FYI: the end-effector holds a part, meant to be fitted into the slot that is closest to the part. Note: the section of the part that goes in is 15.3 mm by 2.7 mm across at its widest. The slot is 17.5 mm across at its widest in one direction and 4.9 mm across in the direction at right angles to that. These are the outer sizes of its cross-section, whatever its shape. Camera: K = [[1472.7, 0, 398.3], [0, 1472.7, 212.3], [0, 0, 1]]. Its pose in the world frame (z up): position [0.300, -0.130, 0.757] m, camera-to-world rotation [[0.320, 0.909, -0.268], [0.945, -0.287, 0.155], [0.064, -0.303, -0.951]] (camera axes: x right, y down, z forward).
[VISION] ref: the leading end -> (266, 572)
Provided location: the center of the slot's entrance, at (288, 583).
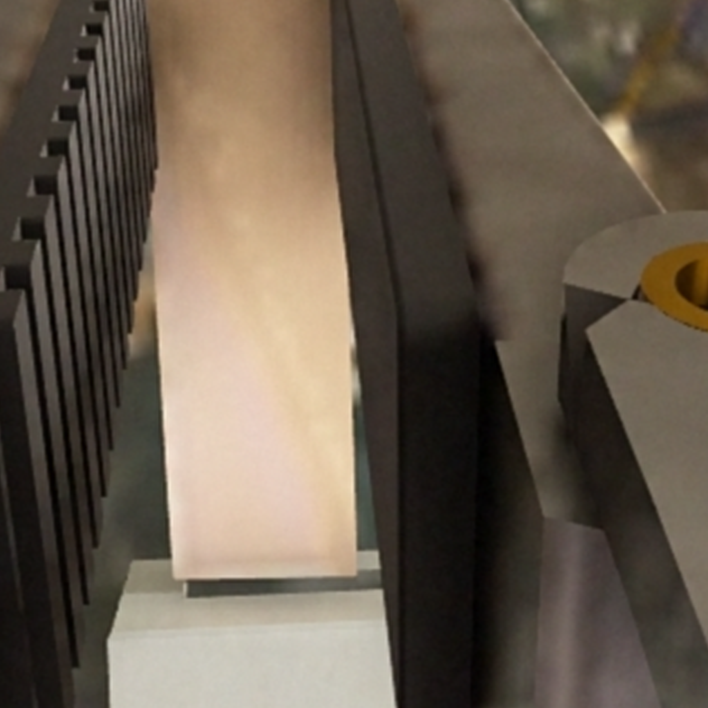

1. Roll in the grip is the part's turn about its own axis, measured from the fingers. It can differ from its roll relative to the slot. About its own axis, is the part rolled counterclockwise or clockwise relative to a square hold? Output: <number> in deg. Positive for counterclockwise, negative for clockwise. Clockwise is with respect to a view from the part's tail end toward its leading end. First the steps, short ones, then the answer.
Across its leading end, its midline runs from (175, 576) to (356, 569)
Square in the fingers, that would run from (175, 577) to (356, 568)
So it's rolled about 2° clockwise
Answer: -2
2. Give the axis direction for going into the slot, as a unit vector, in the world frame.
[0.88, -0.25, -0.41]
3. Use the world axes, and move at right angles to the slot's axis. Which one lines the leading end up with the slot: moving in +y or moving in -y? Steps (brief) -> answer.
Move right ≈ 1.8 mm, along [0.27, 0.96, -0.01]
Move away from the camera ≈ 1.9 mm, along [-0.39, 0.10, -0.91]
y: 1.8 × 0.96 + 1.9 × 0.1 = 1.9 mm
Answer: +y
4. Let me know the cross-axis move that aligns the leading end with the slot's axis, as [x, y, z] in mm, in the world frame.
[-0.3, 1.9, -1.8]
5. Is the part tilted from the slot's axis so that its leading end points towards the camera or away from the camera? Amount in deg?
3 deg away
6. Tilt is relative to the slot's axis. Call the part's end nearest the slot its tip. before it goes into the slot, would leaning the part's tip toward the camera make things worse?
no
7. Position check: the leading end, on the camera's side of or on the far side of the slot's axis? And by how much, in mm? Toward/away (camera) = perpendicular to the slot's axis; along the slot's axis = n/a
1.9 mm to the camera's side
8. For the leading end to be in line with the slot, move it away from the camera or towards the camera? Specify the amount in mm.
1.9 mm away
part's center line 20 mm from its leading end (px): (257, 340)
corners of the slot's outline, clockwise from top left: (186, 577), (388, 568), (393, 589), (182, 598)
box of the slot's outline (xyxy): [182, 568, 393, 598]
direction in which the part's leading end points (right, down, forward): [0.02, 0.98, 0.17]
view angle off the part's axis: 67 deg
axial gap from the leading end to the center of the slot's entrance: 1.7 mm
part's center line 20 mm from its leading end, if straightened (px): (259, 337)
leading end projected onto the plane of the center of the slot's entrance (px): (266, 592)
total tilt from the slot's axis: 4 deg
